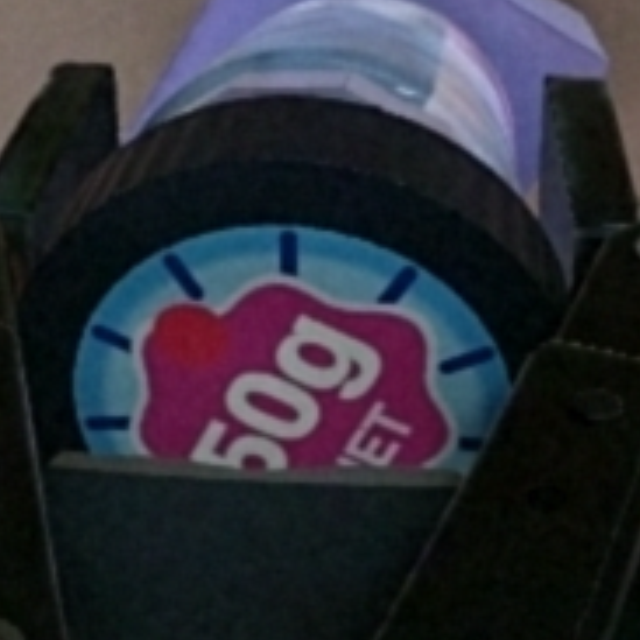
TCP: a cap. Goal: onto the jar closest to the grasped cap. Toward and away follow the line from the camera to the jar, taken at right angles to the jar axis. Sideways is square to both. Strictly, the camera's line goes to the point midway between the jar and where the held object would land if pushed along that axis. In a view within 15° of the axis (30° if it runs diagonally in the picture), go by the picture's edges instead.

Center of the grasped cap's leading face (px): (303, 335)
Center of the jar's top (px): (295, 293)
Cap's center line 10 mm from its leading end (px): (293, 394)
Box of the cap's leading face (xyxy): [45, 92, 571, 534]
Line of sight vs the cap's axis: 34°
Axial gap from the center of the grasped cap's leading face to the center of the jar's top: 11.2 mm
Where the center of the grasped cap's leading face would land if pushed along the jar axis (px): (317, 299)
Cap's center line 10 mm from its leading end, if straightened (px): (289, 373)
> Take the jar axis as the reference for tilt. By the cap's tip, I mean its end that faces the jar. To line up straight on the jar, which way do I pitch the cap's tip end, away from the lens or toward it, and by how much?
Away from the lens, 11°
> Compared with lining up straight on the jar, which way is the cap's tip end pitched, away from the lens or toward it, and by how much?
Toward the lens, 11°
